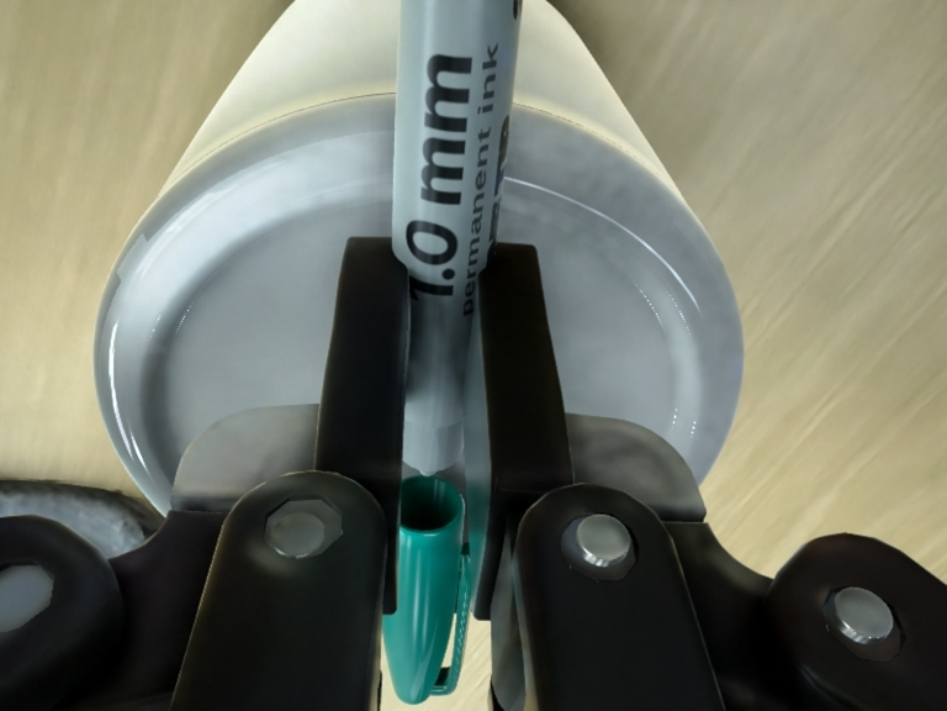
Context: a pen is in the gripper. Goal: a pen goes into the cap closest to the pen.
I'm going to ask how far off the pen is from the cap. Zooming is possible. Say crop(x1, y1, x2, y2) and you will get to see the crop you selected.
crop(260, 240, 620, 600)
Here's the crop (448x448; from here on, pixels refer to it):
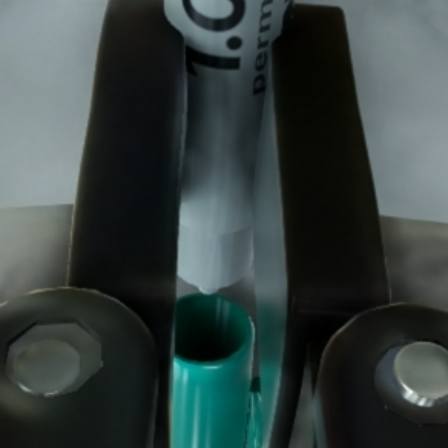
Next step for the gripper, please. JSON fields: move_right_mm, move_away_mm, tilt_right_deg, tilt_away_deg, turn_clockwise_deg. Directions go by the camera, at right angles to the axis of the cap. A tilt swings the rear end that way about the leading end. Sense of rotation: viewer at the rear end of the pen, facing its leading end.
{"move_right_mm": -0.3, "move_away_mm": 0.3, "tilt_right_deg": 0, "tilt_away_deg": 9, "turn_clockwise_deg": 0}
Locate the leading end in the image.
[208, 289]
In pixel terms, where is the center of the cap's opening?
[203, 328]
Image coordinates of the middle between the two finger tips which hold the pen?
[222, 82]
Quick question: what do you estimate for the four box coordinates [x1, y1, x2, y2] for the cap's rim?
[159, 296, 247, 361]
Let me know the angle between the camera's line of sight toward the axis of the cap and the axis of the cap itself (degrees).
43°
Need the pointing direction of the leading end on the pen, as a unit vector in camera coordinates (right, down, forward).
[-0.08, 0.69, 0.72]
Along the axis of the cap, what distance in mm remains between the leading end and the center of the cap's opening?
6.9 mm
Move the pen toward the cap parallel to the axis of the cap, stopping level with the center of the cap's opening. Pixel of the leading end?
[206, 329]
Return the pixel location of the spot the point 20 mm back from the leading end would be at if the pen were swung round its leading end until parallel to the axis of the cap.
[216, 155]
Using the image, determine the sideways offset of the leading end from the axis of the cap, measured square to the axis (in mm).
0.4 mm
